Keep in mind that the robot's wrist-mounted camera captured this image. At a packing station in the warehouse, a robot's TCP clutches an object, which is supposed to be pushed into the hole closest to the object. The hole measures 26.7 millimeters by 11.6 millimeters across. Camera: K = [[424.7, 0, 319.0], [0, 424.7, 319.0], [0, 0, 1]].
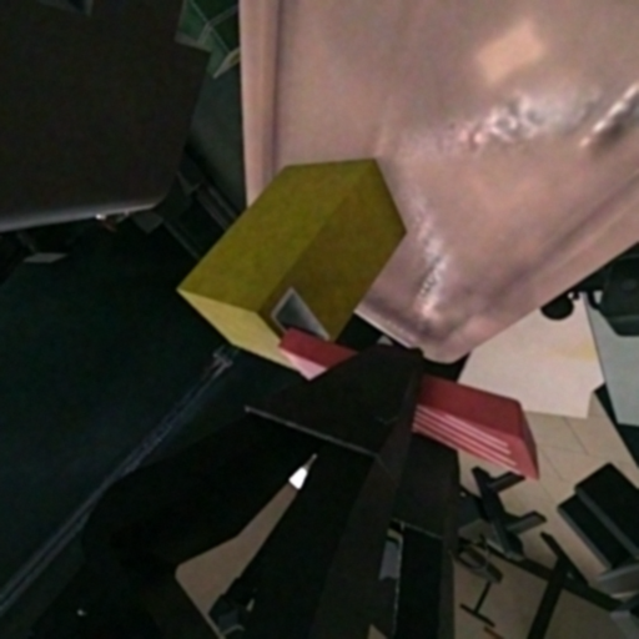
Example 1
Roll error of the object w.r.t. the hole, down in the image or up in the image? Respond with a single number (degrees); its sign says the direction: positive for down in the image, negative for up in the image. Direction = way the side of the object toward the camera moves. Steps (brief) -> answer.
Across its leading end, its midline runs from (294, 365) to (307, 345)
Matched to the hole, that would run from (293, 365) to (307, 346)
So it's rolled about 1° down in the image
Answer: 1
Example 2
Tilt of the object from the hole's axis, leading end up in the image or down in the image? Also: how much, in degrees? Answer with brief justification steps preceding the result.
Leading end at (300, 355)
50 mm back along its center line: (423, 403)
If it were straight, that would be at (425, 402)
The difference has a component of 1.5 px down in the image
At about 3.72 px/mm, that's 1.5 / 3.72 = 0.4 mm
Its back end leans asin(0.4 / 50) = 0° that way
Answer: 0°
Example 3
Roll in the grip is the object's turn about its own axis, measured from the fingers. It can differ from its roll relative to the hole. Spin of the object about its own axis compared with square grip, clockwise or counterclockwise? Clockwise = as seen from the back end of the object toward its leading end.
Counterclockwise
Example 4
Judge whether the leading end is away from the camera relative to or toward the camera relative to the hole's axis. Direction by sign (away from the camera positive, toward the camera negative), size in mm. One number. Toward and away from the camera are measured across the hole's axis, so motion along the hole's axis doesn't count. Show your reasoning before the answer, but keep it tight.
Leading end at (300, 355), hole at (302, 327)
Gap along the axis ≈ 8.7 mm
Pushed straight in, it lands at (284, 349)
Its miss has a component of 8.9 px toward the camera
Scale that way ≈ 1.94 px/mm
Offset = 8.9 / 1.94 = 4.6 mm
Answer: -4.6
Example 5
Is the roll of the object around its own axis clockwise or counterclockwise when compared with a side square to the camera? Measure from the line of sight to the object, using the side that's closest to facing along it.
Clockwise
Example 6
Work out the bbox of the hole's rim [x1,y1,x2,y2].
[274, 292, 326, 359]
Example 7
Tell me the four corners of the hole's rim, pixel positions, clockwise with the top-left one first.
(292, 292), (326, 335), (310, 359), (274, 317)
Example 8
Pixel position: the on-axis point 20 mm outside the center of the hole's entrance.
(341, 338)
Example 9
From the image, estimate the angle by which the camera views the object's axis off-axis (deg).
45°
